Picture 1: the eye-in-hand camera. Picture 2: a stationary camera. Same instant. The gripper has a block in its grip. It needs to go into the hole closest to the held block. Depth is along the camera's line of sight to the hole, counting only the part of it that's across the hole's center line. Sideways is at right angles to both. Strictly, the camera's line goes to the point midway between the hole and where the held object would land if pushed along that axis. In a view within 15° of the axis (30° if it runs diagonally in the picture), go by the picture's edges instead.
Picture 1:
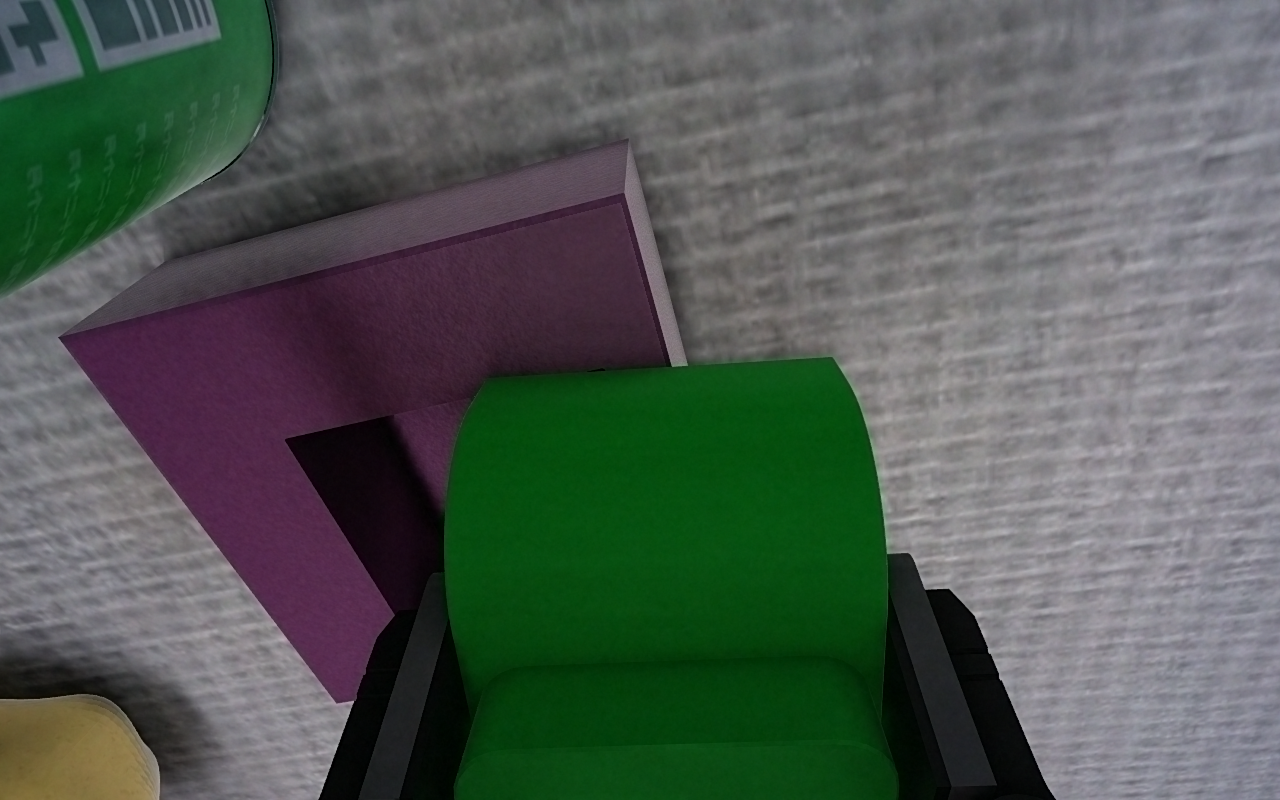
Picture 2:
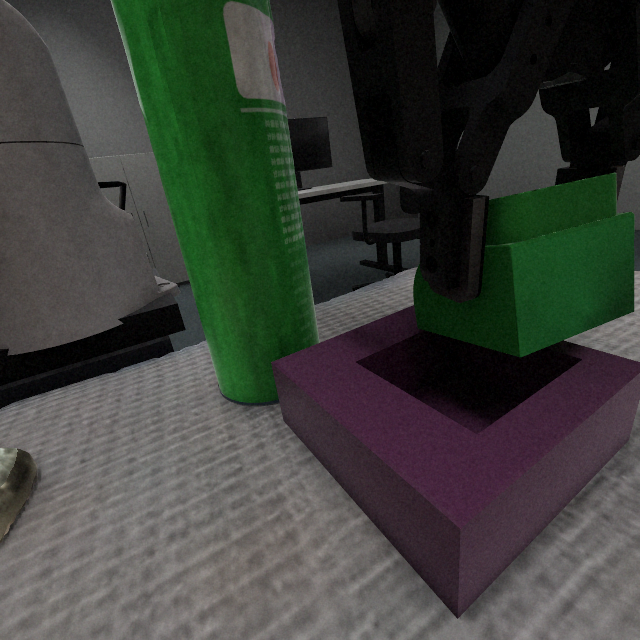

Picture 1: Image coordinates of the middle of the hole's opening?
(496, 525)
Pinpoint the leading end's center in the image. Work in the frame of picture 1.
(668, 512)
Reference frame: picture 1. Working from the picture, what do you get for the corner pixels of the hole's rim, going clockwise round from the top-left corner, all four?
(283, 439), (604, 367), (680, 599), (414, 646)
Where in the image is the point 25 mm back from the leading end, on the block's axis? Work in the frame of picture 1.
(668, 595)
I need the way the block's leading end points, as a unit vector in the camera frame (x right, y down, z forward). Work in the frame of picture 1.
[0.03, -0.39, 0.92]
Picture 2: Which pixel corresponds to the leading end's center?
(513, 320)
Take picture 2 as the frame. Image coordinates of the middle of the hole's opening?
(460, 360)
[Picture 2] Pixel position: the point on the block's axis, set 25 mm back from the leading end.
(508, 265)
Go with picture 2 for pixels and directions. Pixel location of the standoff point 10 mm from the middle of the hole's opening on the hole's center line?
(461, 338)
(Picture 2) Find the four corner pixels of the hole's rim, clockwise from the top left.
(355, 362), (451, 318), (582, 359), (477, 434)
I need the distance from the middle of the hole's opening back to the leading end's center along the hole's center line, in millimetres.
6 mm
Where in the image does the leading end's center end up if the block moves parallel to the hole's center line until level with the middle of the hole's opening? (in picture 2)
(512, 332)
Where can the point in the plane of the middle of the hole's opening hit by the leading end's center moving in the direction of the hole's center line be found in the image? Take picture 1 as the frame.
(667, 492)
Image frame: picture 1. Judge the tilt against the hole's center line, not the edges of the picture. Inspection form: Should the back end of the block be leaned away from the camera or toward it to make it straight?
The back end should be leaned 10° away from the camera.
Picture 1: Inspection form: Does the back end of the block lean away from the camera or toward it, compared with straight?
The back end leans 10° toward the camera.
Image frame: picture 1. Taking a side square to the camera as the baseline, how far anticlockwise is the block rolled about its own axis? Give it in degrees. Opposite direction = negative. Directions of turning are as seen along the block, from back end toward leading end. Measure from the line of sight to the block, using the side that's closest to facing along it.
4
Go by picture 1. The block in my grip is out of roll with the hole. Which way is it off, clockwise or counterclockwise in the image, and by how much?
Clockwise, by 10°.
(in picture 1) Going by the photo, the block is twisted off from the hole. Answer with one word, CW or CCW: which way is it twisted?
CW
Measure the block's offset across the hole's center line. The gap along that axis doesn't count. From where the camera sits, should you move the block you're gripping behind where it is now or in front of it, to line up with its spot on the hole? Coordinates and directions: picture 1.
Behind
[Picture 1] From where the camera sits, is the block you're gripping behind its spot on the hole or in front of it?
In front
